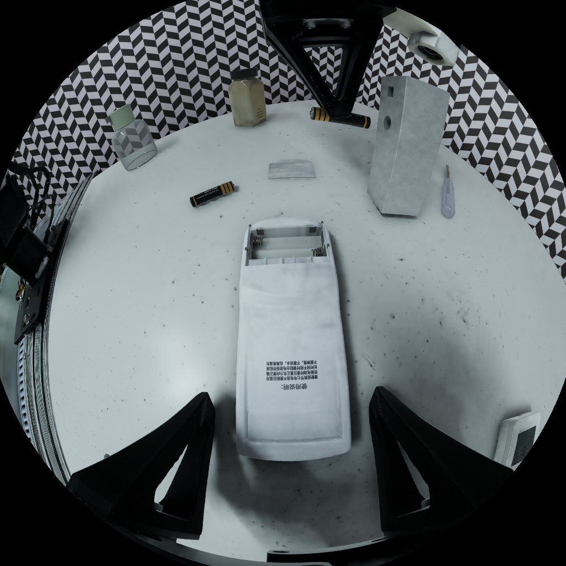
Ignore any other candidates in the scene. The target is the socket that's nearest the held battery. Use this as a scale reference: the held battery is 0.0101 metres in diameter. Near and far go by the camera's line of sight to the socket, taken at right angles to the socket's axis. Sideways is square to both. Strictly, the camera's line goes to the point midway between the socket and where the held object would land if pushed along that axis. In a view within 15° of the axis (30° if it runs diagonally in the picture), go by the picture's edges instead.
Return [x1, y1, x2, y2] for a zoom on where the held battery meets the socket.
[320, 80, 420, 180]
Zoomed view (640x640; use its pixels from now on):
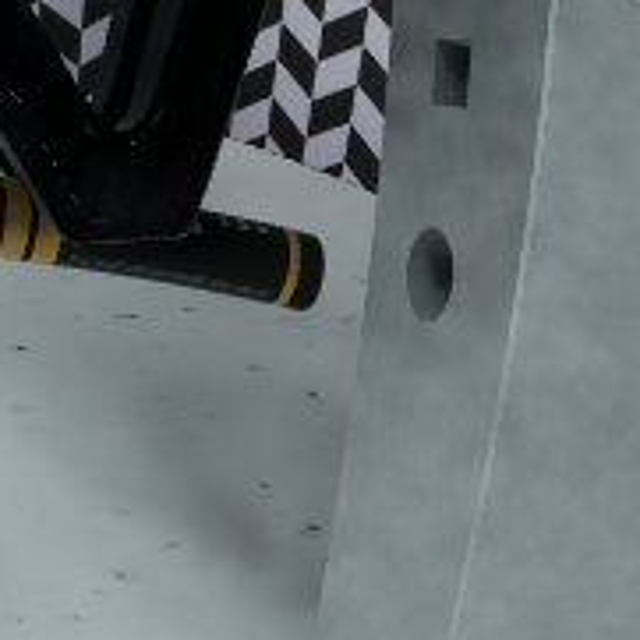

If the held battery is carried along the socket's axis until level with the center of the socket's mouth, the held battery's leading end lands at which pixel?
[423, 294]

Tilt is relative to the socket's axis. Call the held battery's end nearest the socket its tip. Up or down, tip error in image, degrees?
Down 5°

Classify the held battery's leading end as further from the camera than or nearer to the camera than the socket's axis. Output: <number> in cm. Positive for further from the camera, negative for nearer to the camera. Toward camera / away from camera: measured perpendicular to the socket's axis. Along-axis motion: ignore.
0.12

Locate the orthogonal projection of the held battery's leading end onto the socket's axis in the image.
[319, 255]

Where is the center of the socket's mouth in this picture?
[429, 274]

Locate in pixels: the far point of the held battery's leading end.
[298, 272]

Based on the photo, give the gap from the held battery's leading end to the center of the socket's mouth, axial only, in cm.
1.41 cm

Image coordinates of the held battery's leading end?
[314, 275]
